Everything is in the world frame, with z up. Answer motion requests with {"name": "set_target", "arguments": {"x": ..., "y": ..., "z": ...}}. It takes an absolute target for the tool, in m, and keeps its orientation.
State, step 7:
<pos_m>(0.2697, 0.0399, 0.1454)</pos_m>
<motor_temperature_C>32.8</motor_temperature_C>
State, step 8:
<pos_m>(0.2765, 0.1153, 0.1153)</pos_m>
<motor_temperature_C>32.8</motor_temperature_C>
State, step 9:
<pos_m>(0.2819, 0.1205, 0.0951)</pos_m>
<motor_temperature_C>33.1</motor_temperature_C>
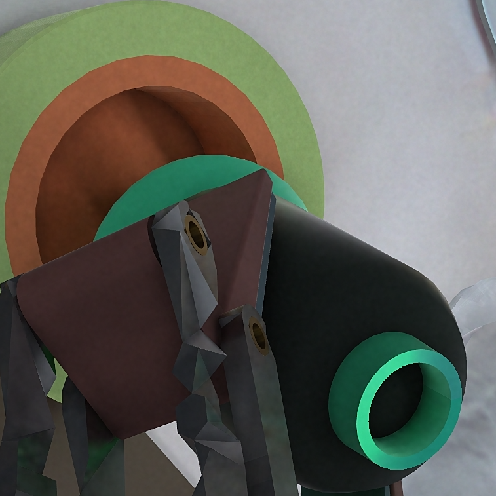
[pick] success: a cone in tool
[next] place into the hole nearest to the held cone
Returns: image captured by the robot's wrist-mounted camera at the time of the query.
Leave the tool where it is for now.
{"name": "set_target", "arguments": {"x": 0.2819, "y": 0.1205, "z": 0.0951}}

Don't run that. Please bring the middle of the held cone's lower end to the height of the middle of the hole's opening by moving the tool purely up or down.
{"name": "set_target", "arguments": {"x": 0.2819, "y": 0.1205, "z": 0.0835}}

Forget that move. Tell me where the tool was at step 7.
(0.2697, 0.0399, 0.1454)
